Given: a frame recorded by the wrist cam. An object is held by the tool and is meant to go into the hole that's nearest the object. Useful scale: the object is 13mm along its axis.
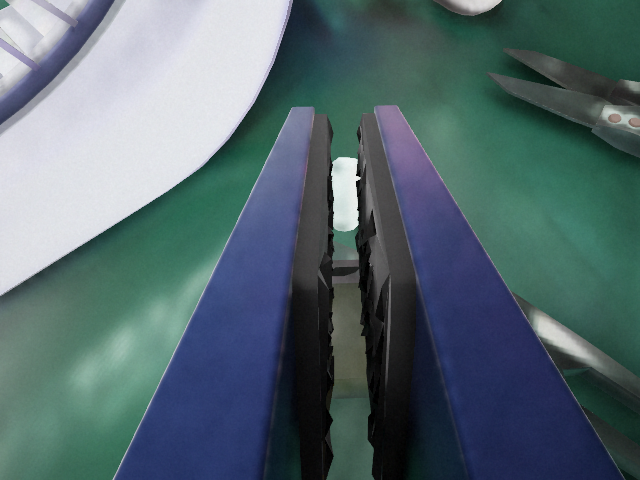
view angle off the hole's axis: 60 degrees
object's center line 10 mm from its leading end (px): [346, 176]
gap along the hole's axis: 9.6 mm

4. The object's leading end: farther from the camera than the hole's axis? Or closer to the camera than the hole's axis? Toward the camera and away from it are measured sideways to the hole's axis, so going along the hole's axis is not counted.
closer

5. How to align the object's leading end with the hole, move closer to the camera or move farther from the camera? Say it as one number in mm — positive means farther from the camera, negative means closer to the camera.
1.8
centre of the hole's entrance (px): [345, 271]
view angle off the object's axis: 63 degrees
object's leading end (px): [346, 229]
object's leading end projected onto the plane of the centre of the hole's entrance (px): [346, 276]
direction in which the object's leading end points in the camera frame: [0.02, 0.88, 0.47]
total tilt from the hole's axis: 1 degree
